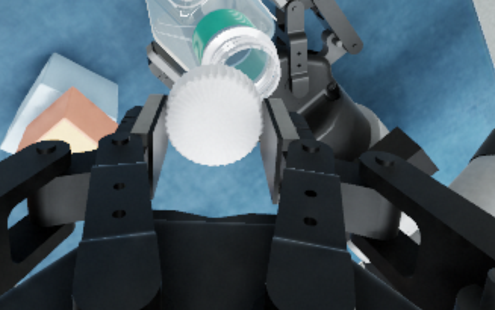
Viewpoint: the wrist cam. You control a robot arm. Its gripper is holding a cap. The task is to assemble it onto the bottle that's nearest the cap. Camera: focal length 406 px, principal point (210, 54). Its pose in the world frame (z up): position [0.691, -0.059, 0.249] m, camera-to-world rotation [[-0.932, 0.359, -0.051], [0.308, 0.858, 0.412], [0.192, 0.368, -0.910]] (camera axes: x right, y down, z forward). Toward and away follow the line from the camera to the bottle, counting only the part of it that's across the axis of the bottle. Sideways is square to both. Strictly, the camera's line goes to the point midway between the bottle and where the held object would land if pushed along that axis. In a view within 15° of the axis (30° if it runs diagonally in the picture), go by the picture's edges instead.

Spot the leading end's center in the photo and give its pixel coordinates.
(214, 107)
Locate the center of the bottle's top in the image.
(248, 76)
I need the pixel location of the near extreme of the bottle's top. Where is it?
(234, 49)
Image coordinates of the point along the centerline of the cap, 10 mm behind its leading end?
(214, 118)
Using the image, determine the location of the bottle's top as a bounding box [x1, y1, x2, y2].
[215, 45, 280, 106]
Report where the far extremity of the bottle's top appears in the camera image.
(261, 102)
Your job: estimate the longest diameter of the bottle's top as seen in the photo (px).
68 px
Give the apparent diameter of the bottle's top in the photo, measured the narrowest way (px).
58 px
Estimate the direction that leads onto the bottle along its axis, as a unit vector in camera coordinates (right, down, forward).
[-0.19, -0.37, 0.91]
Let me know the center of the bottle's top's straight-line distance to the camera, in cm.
18.3 cm
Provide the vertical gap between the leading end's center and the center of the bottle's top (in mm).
22.3 mm
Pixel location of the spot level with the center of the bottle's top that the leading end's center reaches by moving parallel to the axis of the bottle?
(204, 82)
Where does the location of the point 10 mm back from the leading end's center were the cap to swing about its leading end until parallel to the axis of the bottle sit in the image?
(219, 120)
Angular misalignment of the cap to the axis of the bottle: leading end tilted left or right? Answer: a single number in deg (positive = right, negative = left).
+8
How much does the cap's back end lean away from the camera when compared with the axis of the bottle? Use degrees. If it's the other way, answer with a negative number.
-11
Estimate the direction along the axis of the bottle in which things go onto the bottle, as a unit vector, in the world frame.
[0.00, 0.00, -1.00]
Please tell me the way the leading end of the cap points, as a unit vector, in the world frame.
[-0.16, 0.17, -0.97]
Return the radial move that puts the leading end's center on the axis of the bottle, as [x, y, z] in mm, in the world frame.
[-19.6, 5.2, 0.0]
